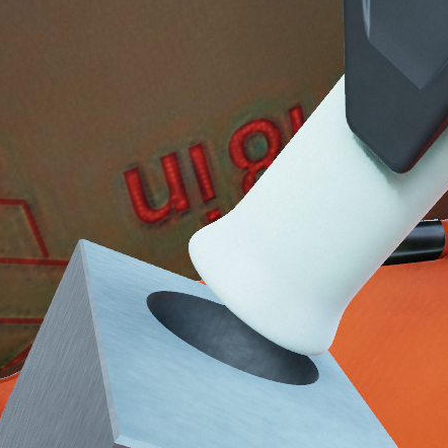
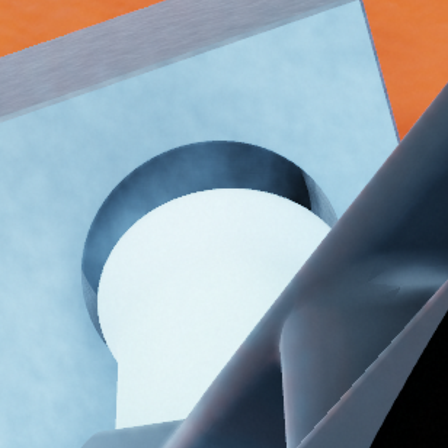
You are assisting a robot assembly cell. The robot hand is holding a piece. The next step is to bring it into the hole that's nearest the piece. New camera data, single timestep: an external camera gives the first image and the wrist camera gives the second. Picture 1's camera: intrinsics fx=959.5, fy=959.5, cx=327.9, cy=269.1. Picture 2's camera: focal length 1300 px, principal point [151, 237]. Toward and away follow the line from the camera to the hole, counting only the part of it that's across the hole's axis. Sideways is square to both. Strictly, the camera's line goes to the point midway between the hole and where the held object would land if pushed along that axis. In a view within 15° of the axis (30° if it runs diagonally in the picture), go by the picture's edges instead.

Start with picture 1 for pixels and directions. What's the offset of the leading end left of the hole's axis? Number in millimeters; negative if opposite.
-1
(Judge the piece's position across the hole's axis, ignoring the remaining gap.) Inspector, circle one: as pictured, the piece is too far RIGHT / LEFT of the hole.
Right
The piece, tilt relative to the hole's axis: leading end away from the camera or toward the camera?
Away
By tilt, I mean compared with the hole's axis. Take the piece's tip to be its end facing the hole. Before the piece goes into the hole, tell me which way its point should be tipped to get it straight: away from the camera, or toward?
Toward
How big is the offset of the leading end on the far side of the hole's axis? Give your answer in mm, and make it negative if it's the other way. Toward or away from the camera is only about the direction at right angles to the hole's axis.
0
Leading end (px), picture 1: [257, 296]
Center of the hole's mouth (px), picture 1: [234, 336]
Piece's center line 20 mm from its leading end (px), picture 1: [333, 207]
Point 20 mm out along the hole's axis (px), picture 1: [285, 230]
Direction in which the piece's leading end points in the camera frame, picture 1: [-0.63, 0.73, 0.25]
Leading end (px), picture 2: [227, 297]
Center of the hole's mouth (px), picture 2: [214, 270]
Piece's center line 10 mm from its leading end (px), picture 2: [231, 349]
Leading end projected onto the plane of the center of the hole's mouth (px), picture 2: [216, 274]
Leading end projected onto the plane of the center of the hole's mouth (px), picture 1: [237, 337]
